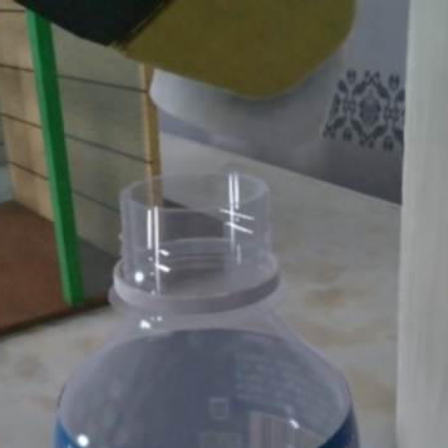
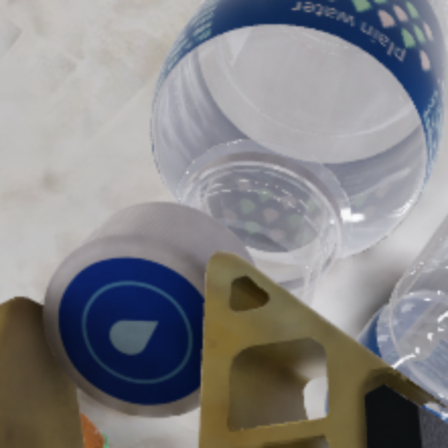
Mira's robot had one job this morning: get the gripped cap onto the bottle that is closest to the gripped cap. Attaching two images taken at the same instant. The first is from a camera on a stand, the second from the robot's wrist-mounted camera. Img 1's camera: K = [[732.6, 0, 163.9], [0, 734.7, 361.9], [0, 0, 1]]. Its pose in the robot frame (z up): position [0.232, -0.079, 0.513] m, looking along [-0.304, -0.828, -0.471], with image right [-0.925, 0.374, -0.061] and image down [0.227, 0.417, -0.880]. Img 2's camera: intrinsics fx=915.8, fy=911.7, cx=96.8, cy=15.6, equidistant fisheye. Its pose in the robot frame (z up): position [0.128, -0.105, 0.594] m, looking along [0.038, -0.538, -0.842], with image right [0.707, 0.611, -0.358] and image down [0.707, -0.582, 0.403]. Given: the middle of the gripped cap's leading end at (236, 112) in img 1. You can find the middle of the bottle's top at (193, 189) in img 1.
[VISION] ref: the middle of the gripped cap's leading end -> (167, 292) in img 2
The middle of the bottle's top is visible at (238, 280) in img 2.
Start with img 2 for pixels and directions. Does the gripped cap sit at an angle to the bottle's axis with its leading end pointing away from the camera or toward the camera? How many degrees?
Away, 16 degrees

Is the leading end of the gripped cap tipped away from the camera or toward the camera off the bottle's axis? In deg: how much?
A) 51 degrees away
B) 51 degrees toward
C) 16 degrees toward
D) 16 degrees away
D

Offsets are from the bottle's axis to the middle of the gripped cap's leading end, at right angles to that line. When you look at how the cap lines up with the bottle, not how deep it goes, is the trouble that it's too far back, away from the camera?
No

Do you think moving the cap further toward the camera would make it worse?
Yes

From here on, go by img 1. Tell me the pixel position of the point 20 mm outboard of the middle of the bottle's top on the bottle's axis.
(187, 67)

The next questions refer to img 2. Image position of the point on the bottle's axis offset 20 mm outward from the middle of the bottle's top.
(206, 362)

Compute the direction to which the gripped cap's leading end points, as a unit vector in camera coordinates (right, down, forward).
[0.36, -0.13, 0.92]

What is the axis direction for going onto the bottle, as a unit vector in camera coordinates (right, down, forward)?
[0.36, -0.40, 0.84]

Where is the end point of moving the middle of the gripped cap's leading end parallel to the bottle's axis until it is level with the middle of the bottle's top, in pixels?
(187, 249)

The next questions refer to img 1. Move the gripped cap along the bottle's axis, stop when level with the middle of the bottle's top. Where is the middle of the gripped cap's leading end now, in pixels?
(237, 177)

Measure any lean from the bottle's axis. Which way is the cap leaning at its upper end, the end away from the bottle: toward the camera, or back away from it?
Toward the camera

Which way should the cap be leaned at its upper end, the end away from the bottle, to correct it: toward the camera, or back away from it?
Back away from it
